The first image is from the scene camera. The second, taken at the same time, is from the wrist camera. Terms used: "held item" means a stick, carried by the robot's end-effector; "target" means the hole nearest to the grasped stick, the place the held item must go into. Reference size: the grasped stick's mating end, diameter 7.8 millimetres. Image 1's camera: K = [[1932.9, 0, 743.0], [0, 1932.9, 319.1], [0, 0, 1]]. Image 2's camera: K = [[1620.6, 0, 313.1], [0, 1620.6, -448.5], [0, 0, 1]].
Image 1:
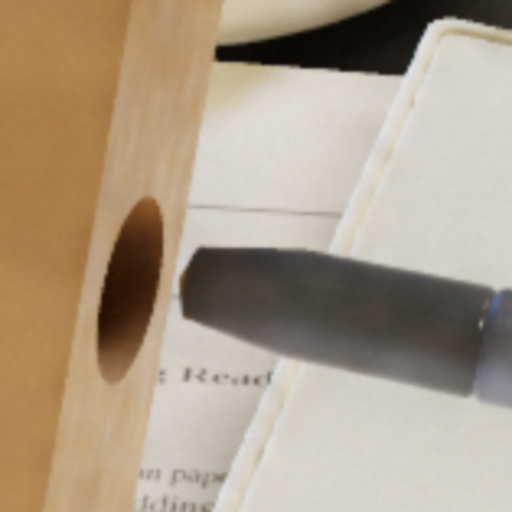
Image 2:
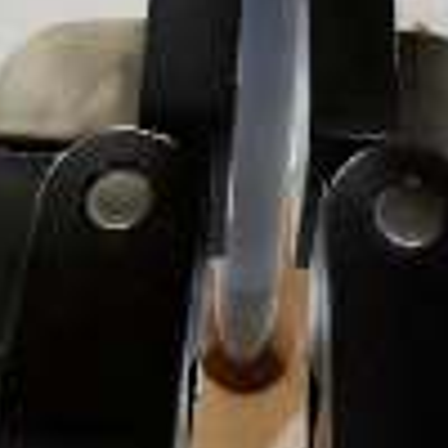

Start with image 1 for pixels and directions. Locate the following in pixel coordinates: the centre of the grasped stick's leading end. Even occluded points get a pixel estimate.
(178, 279)
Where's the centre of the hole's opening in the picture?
(131, 290)
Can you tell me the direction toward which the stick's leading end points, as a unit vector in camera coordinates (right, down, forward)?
[-0.98, -0.21, -0.05]
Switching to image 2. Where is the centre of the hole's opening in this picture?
(245, 344)
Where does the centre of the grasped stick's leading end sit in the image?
(242, 344)
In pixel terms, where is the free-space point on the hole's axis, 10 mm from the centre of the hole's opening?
(248, 309)
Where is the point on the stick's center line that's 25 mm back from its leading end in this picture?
(249, 249)
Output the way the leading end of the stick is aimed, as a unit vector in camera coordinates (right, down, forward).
[-0.06, 0.78, 0.62]
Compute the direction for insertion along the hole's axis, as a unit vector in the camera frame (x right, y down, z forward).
[-0.07, 0.77, 0.64]
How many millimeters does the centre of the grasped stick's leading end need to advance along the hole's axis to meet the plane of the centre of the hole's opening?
3 mm
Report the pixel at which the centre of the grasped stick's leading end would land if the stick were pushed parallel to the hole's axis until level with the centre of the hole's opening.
(241, 355)
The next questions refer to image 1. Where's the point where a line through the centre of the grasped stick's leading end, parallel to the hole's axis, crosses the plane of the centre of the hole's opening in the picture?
(132, 270)
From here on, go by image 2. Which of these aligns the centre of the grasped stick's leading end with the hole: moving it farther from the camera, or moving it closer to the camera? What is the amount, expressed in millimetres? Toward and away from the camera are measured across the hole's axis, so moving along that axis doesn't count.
2 mm farther
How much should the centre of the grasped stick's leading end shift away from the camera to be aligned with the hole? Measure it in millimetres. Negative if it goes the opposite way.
2
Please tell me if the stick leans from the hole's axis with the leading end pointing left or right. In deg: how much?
0 deg
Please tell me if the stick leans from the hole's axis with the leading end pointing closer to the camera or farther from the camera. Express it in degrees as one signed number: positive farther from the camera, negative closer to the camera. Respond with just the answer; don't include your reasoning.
-1
